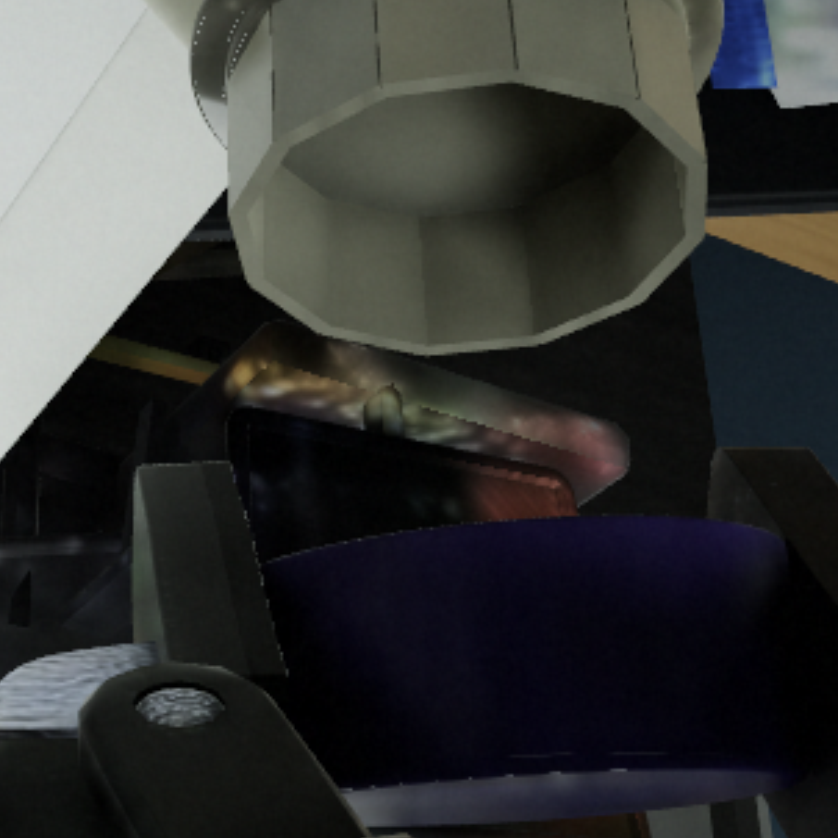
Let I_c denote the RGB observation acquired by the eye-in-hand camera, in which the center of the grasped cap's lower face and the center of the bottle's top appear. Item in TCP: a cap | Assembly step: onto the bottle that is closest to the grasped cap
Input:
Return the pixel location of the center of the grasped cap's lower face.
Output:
[496, 570]
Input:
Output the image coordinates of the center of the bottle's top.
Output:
[467, 225]
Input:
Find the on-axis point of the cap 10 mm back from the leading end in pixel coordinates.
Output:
[509, 705]
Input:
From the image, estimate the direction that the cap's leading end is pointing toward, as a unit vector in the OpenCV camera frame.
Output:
[-0.03, -0.96, 0.29]
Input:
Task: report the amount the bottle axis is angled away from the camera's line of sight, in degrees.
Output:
53.8
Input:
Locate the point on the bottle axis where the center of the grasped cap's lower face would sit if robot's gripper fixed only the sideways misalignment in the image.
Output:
[488, 475]
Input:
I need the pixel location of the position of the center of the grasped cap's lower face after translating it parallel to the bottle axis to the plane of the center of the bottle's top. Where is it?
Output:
[476, 331]
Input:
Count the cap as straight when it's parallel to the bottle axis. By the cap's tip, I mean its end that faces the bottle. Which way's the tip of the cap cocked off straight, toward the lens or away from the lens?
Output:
Toward
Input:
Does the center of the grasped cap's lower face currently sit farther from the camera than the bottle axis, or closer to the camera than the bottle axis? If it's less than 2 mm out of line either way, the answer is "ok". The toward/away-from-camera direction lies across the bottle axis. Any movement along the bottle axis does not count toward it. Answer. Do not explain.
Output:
farther
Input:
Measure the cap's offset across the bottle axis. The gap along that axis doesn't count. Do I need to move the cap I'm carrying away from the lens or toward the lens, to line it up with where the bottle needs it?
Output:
I need to move it toward the lens.
